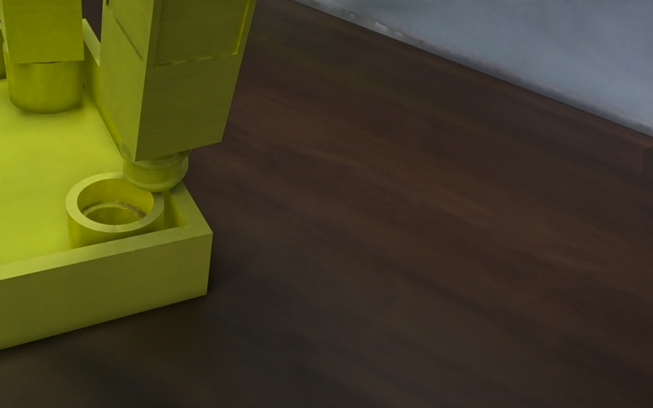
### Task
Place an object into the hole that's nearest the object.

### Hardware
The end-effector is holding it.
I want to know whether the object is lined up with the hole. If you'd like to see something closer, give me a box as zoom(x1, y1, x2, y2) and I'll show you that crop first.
zoom(0, 0, 350, 350)
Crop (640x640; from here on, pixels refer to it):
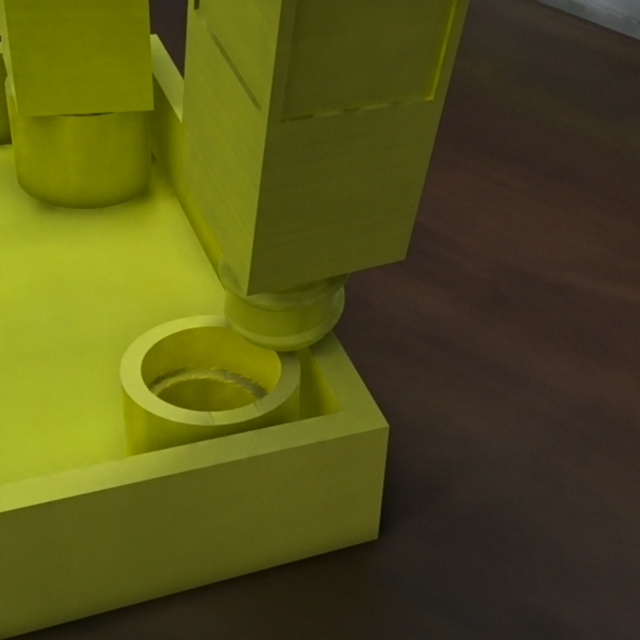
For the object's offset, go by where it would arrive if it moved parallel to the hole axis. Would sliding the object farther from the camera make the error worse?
Yes
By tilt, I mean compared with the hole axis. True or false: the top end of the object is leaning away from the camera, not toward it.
False
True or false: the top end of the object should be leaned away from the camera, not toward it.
True
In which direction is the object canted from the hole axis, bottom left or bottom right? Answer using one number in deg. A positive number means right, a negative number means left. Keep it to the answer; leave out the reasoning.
-4
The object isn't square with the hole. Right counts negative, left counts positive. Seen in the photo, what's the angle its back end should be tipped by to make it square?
4°
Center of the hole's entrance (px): (211, 367)
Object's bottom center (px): (278, 313)
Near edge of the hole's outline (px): (210, 412)
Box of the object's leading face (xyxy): [223, 274, 332, 354]
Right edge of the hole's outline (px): (281, 367)
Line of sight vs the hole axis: 50°
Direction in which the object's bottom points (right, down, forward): [-0.29, 0.63, 0.72]
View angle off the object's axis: 42°
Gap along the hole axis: 4.0 mm
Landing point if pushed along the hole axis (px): (277, 329)
